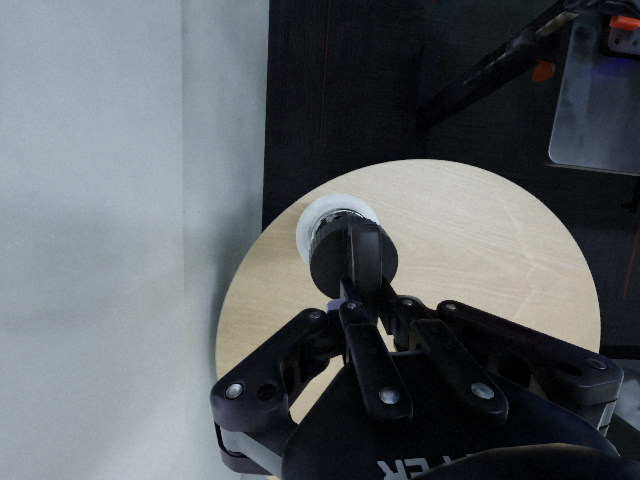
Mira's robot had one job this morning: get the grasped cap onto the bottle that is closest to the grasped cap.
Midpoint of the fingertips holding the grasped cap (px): (361, 288)
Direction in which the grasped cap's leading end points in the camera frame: [-0.06, -0.41, 0.91]
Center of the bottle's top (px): (343, 241)
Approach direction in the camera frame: [-0.04, -0.13, 0.99]
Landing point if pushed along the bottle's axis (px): (346, 250)
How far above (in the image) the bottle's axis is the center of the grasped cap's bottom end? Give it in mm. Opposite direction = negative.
-8.1
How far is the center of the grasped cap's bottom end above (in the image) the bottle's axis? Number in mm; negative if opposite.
-8.1
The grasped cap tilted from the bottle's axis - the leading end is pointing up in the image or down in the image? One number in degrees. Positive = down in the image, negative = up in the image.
-17
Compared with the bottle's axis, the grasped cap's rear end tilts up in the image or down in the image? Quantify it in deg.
Down, 17°
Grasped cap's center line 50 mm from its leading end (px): (362, 289)
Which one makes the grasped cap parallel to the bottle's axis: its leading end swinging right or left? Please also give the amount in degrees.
Right, 1°
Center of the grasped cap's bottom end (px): (350, 254)
